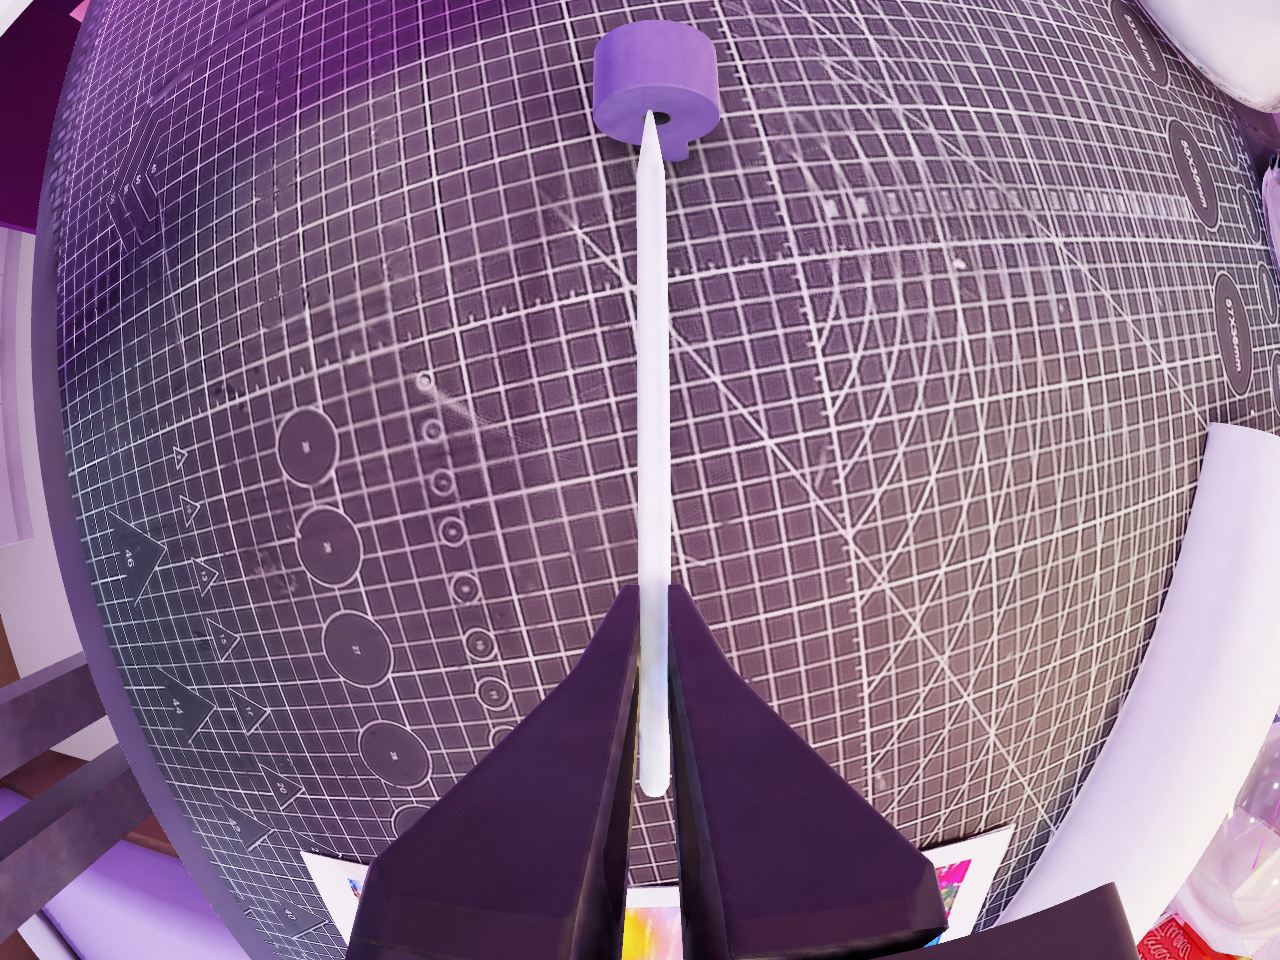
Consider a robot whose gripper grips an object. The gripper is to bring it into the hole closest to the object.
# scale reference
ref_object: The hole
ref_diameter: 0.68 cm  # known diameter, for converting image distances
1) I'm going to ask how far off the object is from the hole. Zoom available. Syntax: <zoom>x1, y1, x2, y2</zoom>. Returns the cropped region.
<zoom>530, 40, 730, 240</zoom>
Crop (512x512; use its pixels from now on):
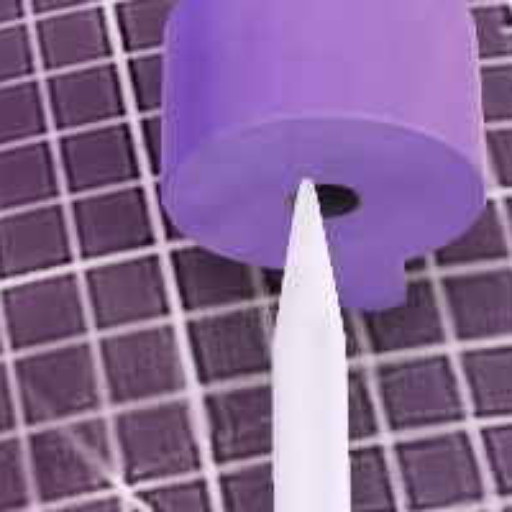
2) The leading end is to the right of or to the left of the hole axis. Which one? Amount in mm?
left, 1.6 mm
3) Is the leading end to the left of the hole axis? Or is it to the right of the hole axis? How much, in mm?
left, 1.6 mm
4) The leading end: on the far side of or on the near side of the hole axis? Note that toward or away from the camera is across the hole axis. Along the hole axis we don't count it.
near side
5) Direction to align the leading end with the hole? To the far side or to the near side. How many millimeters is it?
far side, 8.9 mm
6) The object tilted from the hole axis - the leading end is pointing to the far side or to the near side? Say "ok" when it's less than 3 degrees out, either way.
far side
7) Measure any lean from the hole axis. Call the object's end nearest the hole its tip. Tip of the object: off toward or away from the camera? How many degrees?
Away, 7°
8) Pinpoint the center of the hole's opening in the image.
(324,201)
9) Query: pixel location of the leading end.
(306,181)
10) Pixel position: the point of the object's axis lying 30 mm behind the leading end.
(311,455)
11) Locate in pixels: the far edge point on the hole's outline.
(324,217)
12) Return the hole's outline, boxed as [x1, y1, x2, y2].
[290, 184, 359, 217]
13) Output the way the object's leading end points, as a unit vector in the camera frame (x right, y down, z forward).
[-0.01, -1.00, 0.01]
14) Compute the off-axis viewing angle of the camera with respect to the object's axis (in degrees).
52 degrees
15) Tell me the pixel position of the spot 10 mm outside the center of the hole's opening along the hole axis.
(326,286)
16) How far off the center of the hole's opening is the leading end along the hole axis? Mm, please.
3.0 mm
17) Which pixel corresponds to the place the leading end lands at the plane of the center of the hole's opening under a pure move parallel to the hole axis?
(306,155)
